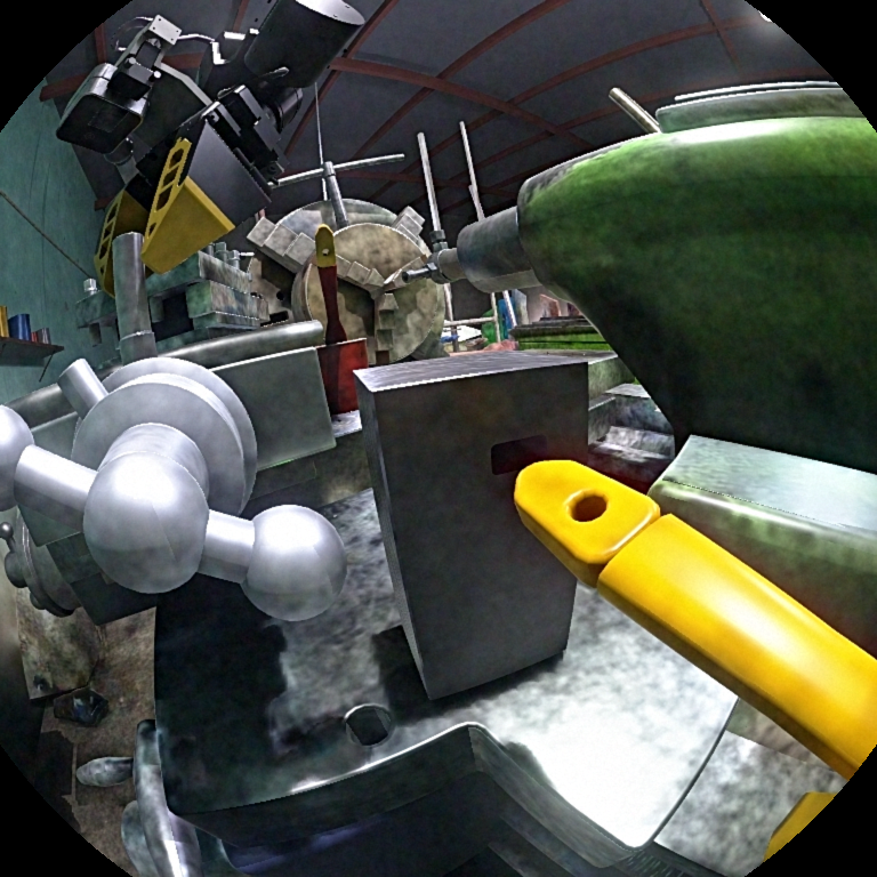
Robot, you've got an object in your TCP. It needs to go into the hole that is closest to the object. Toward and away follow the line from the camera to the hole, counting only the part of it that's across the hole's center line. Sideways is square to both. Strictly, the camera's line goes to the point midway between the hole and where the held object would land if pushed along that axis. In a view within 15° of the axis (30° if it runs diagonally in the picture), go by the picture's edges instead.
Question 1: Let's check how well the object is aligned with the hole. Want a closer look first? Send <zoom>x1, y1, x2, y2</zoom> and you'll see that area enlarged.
<zoom>360, 270, 820, 730</zoom>
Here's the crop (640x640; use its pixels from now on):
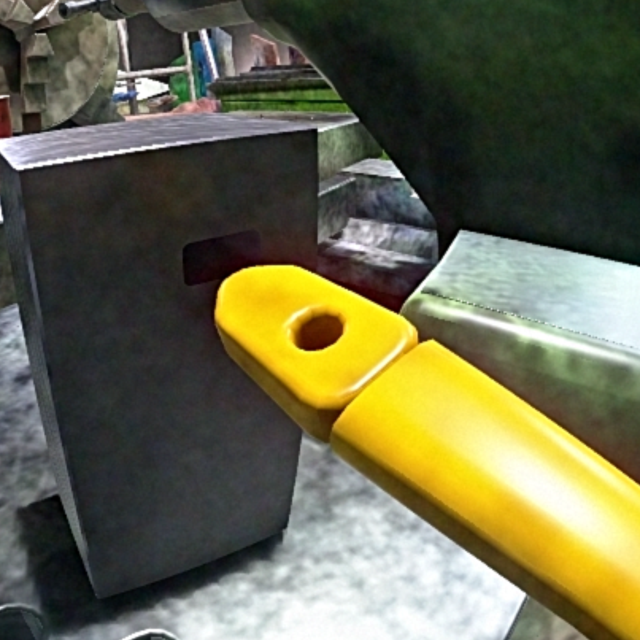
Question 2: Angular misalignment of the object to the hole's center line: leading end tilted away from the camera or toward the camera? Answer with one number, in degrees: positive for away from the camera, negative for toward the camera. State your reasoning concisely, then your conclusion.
Leading end at [236, 291]
30 mm back along its center line: [410, 413]
If it were straight, that would be at [407, 413]
The difference has a component of 2.3 px away from the camera
At about 5.08 px/mm, that's 2.3 / 5.08 = 0.5 mm
Its rear end leans asin(0.5 / 30) = 1° that way, so its leading end points toward the camera
Answer: -1
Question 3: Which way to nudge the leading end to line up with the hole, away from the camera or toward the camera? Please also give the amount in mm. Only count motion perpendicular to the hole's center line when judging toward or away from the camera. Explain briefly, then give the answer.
Leading end at [236, 291], hole at [222, 257]
Gap along the axis ≈ 16.6 mm
Pushed straight in, it lands at [182, 253]
Its miss has a component of 36.3 px toward the camera
Scale that way ≈ 5.23 px/mm
Offset = 36.3 / 5.23 = 6.9 mm
Answer: Away, 6.9 mm
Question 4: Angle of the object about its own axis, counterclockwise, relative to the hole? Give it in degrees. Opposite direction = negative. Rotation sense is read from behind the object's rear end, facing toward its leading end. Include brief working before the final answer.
Across its leading end, its midline runs from [217, 304] to [255, 279]
Matched to the hole, that would run from [216, 297] to [256, 286]
So it's rolled about 19° counterclockwise
Answer: 19
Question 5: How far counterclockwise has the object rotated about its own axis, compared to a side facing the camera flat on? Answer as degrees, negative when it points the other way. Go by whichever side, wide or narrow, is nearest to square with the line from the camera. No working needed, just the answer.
-29
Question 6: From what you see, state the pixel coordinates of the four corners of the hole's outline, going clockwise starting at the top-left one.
[181, 244], [259, 227], [259, 268], [184, 287]
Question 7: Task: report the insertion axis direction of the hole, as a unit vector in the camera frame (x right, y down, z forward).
[-0.30, -0.26, 0.92]
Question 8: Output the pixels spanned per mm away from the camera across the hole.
5.0
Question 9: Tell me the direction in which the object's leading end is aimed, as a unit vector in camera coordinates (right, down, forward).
[-0.31, -0.27, 0.91]
